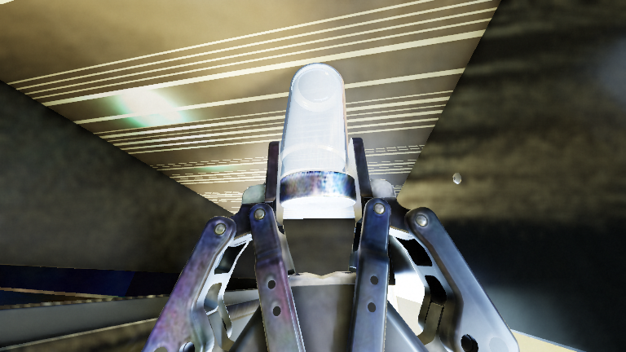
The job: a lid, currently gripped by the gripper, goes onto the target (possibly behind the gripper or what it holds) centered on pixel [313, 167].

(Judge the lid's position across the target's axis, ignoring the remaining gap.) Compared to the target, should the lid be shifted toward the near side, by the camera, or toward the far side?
Toward the near side, 2.7 mm.
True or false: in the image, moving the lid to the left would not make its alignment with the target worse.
True
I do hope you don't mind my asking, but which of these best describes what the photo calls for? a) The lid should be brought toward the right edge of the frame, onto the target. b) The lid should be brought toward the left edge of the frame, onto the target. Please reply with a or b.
b
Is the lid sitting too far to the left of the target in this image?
No
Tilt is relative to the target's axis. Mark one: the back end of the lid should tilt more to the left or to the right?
left
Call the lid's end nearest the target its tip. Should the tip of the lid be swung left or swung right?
It should be swung right.
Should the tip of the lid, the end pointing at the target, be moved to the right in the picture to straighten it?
Yes
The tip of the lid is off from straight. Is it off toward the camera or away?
toward
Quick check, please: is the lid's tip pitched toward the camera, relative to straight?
Yes
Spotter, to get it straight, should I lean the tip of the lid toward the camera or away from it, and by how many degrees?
Away from the camera, 10°
